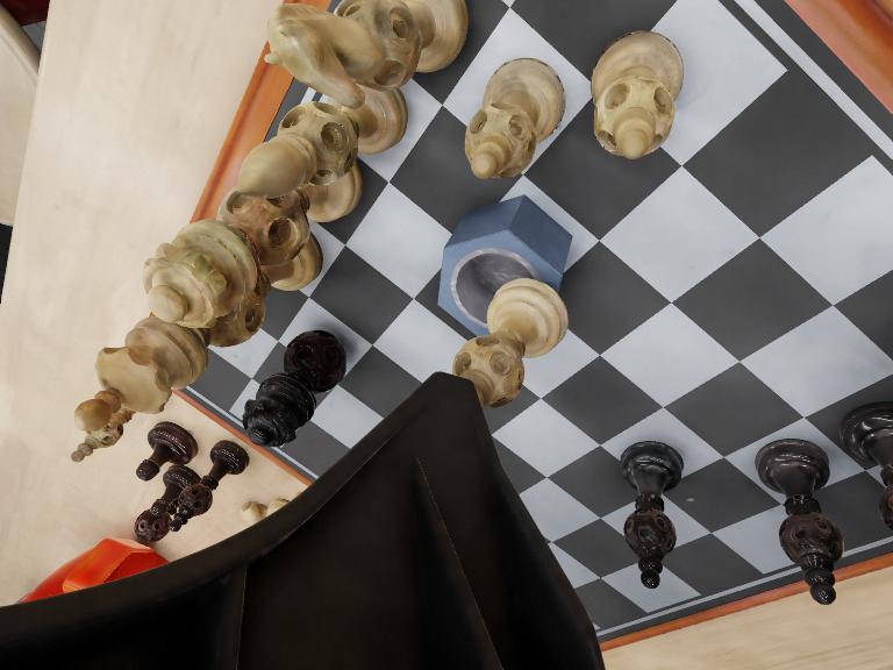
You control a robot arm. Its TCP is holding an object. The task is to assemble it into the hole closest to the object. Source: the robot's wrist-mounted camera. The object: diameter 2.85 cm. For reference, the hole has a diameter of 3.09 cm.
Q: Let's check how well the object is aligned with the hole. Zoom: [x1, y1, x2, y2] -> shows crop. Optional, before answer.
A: [430, 170, 710, 450]
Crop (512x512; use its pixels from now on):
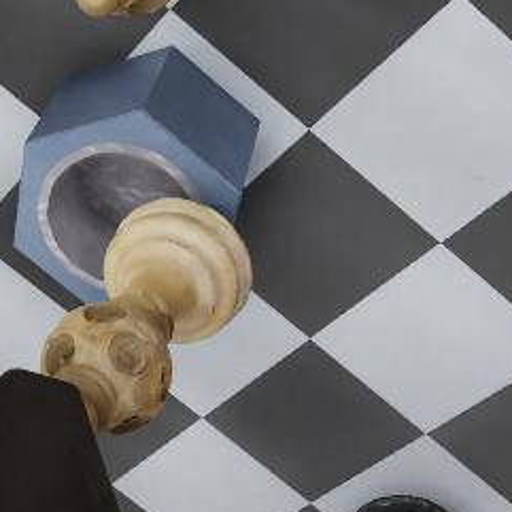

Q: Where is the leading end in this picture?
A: (181, 265)

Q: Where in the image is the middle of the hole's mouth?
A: (120, 222)

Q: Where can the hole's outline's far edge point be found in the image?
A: (100, 281)

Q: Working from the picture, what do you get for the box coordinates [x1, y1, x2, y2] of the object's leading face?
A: [113, 195, 253, 330]

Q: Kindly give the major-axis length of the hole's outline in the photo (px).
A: 154

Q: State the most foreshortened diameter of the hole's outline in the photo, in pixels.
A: 128

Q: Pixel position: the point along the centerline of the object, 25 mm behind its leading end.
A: (137, 321)

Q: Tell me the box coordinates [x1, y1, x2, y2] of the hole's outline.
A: [46, 152, 197, 285]

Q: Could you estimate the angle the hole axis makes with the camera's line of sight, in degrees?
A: 33

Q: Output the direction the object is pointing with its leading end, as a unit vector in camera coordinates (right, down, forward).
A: [0.43, -0.42, 0.80]

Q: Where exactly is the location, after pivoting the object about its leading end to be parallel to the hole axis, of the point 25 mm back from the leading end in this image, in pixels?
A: (158, 341)

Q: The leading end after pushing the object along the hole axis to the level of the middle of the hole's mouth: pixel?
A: (187, 247)

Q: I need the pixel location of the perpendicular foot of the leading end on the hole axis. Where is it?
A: (113, 239)

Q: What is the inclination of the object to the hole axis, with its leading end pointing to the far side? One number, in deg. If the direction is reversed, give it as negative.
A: 5

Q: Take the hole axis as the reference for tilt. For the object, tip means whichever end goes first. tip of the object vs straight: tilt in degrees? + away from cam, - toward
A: +5°

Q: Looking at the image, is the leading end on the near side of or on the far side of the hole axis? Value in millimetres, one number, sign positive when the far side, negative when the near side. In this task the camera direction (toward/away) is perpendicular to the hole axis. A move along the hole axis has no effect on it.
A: 0

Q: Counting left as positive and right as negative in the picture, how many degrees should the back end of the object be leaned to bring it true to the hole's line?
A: -11°
